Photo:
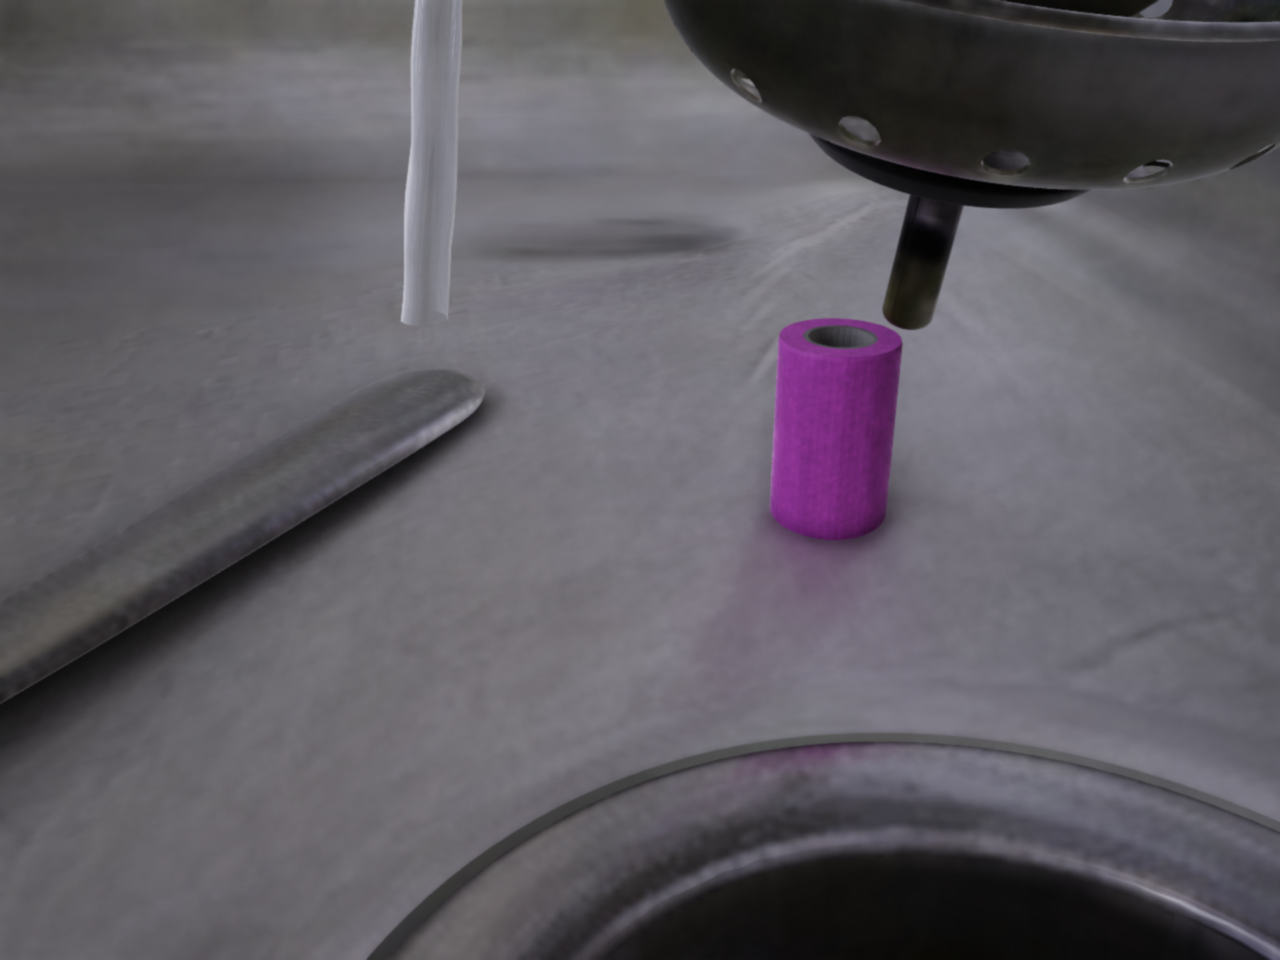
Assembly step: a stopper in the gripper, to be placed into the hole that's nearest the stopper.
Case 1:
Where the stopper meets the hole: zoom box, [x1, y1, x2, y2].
[670, 100, 1050, 480]
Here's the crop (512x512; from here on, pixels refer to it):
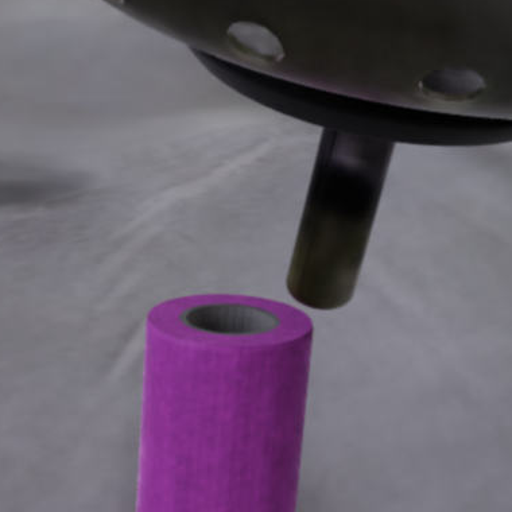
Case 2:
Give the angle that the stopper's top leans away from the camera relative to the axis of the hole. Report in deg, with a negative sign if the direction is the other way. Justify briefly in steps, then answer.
If it were straight, the stopper would be seen about 73° from end-on
It's seen about 61° from end-on
Its top leans 73 - 61 = 12° towards the camera, so its lower end points away from the camera
Answer: -12
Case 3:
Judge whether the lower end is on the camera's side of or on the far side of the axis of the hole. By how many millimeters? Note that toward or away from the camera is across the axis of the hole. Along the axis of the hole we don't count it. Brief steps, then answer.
Lower end at (317, 297), hole at (229, 319)
Gap along the axis ≈ 4.1 mm
Pushed straight in, it lands at (313, 336)
Its miss has a component of 12.2 px towards the camera
Scale that way ≈ 3.16 px/mm
Offset = 12.2 / 3.16 = 3.9 mm
Answer: camera's side, 3.9 mm
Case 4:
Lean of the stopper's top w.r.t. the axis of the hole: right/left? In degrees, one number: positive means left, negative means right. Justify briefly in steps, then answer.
Lower end at (317, 297)
20 mm back along its center line: (365, 109)
If it were straight, that would be at (337, 93)
The difference has a component of 28.6 px right
At about 11.04 px/mm, that's 28.6 / 11.04 = 2.6 mm
Its top leans asin(2.6 / 20) = 7° that way, so its lower end points left
Answer: -7
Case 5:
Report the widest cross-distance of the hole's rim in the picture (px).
87 px
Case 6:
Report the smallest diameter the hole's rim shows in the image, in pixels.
27 px
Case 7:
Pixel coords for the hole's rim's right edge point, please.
(273, 321)
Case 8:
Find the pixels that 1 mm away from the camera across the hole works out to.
3.1
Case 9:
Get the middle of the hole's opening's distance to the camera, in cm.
17.3 cm
